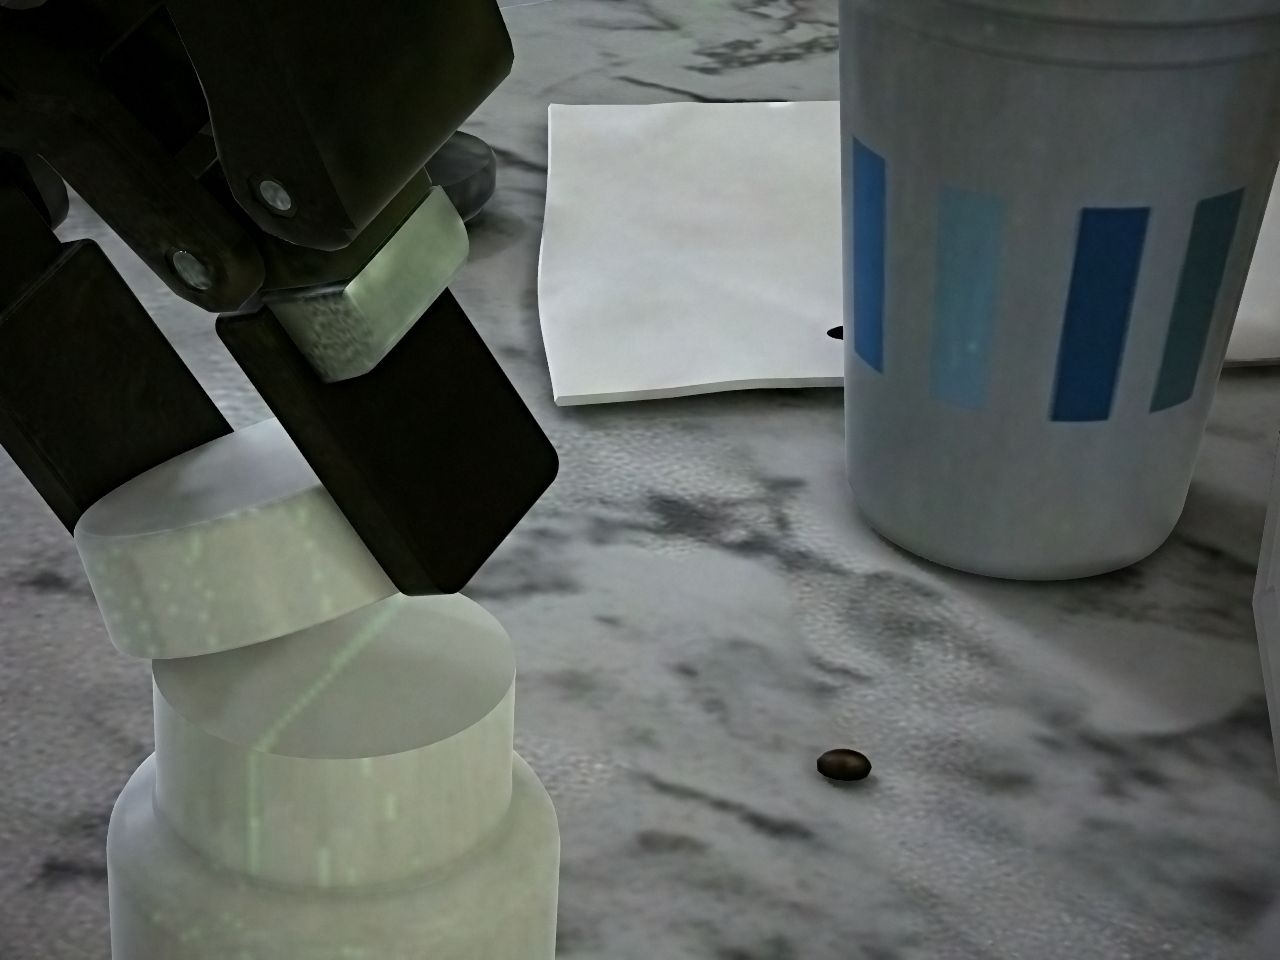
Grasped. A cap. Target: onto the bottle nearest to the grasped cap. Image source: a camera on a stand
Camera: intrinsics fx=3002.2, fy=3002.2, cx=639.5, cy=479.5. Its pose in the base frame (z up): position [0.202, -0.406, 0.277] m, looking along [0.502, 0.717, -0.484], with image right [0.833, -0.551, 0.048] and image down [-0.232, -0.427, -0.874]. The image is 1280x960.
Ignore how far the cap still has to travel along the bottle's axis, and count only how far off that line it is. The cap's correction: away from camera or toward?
Away from the camera.
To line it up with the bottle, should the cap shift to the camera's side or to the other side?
the other side
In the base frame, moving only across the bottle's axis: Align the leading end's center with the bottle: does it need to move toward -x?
No
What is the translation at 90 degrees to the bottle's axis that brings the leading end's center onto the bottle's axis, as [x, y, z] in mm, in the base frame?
[3.3, 2.4, 0.0]
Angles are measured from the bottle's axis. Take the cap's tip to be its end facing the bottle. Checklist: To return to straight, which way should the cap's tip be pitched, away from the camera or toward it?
The tip should be pitched 17° away from the camera.
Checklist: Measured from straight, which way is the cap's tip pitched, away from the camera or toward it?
The tip is pitched 17° toward the camera.
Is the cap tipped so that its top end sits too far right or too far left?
left
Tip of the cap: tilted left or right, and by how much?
Right by 19°
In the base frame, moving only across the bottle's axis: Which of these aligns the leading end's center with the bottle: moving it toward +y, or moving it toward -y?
+y
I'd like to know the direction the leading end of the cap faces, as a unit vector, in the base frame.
[0.16, -0.40, -0.90]
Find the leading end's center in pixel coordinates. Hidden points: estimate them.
(318, 570)
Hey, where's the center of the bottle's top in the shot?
(335, 656)
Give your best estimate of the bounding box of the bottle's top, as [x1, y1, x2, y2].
[152, 564, 515, 758]
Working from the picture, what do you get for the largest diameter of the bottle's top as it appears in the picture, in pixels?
363 px
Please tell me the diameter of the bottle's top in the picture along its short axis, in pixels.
193 px
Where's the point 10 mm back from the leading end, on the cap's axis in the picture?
(288, 485)
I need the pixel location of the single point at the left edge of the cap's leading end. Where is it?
(113, 639)
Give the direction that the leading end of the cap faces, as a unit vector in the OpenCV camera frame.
[0.31, 0.92, 0.23]
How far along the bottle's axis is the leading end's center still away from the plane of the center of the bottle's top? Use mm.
13.5 mm
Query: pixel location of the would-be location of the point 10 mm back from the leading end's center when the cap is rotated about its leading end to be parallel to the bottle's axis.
(318, 489)
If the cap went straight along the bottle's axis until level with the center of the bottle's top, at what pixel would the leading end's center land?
(319, 674)
